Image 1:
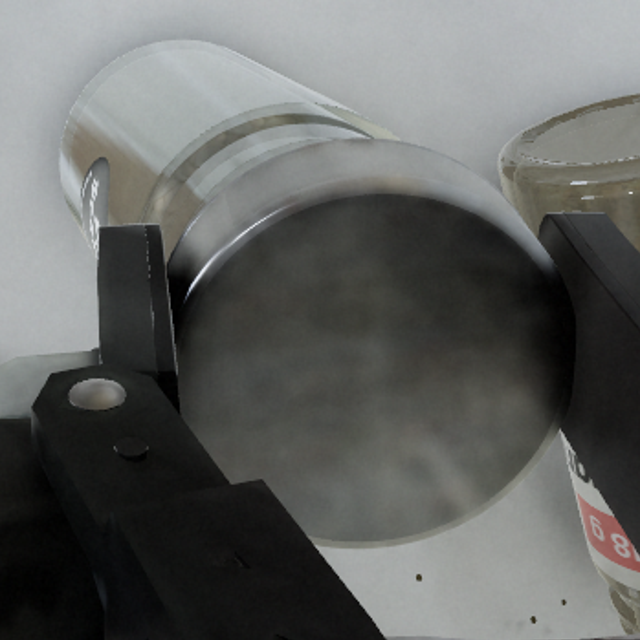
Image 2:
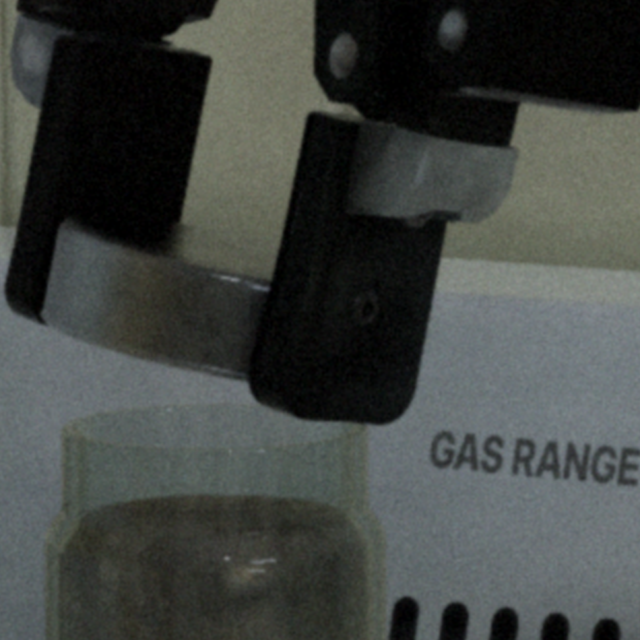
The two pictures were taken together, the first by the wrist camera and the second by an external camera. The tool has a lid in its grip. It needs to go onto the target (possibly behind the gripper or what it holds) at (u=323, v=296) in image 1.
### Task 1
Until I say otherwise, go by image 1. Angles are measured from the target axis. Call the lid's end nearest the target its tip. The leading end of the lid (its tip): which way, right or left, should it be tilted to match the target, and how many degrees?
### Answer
Left, 6.9°
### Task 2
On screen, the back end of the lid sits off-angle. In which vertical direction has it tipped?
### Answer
Down
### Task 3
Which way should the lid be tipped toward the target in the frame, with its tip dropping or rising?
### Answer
dropping
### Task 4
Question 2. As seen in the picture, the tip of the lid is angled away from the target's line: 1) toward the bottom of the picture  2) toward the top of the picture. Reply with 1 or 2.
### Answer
2
